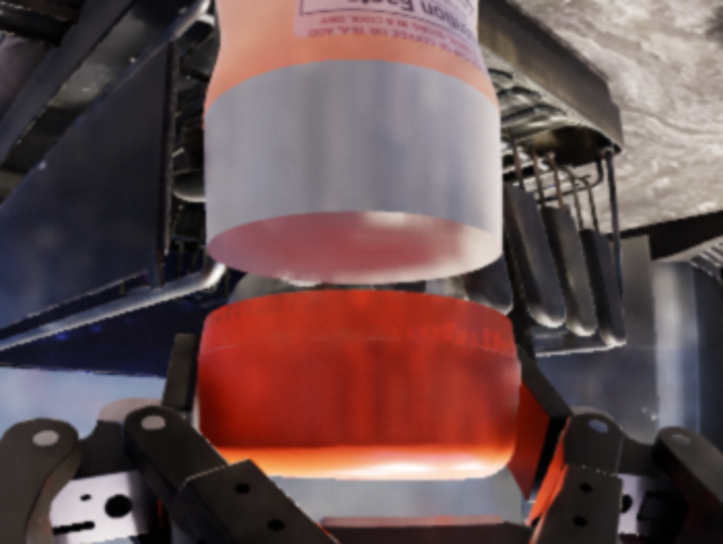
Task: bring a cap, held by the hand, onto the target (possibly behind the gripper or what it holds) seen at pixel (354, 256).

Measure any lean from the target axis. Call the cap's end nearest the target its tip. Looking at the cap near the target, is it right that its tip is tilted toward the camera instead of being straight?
No
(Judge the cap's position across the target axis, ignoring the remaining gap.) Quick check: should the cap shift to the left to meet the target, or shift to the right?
It should shift to the left.
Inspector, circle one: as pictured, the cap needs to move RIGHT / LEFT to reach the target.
Left
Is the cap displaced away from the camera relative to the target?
Yes
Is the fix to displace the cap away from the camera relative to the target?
No
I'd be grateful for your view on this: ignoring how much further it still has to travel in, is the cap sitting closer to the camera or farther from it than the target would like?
farther
